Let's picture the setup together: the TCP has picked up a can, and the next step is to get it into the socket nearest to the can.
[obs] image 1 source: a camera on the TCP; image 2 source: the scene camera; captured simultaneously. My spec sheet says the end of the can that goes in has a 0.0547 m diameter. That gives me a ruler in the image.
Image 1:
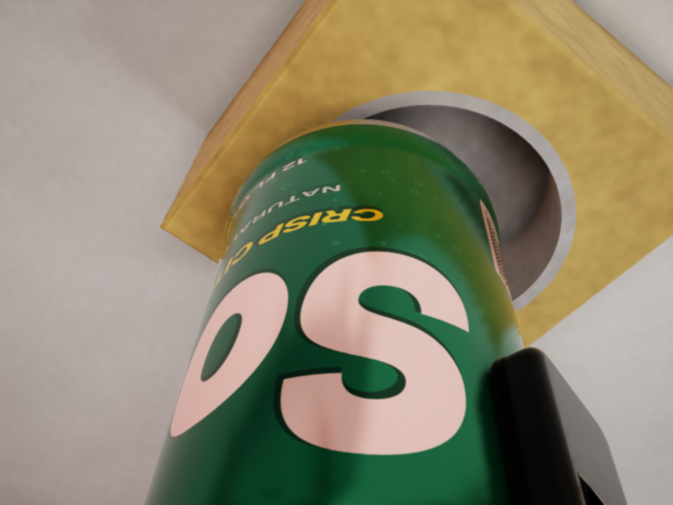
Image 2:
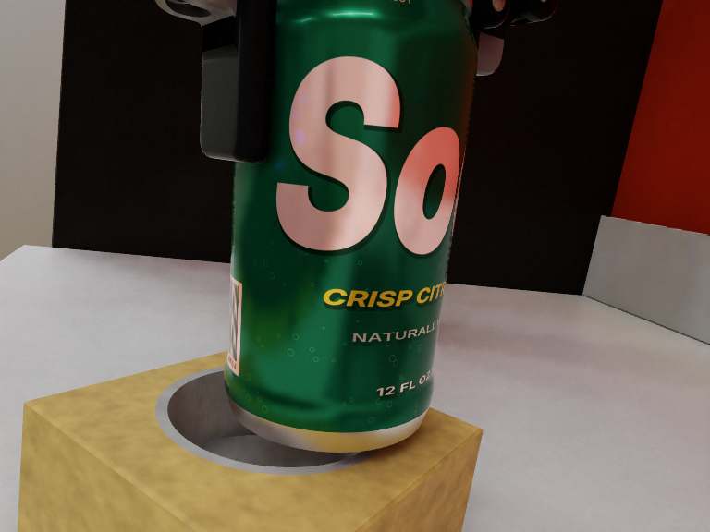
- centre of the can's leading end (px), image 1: (361, 229)
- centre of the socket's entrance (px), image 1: (426, 225)
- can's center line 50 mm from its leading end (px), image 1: (357, 406)
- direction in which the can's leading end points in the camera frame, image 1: [0.04, -0.58, 0.81]
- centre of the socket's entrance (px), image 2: (276, 409)
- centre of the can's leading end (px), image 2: (327, 403)
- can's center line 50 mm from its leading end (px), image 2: (343, 217)
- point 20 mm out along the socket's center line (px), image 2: (286, 338)
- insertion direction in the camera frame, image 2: [-0.15, 0.97, 0.18]
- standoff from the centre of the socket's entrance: 0.40 cm
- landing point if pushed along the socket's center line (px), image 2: (325, 416)
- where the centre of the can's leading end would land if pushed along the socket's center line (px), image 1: (363, 219)

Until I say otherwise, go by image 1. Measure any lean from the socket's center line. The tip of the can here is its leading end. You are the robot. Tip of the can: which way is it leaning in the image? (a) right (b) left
b
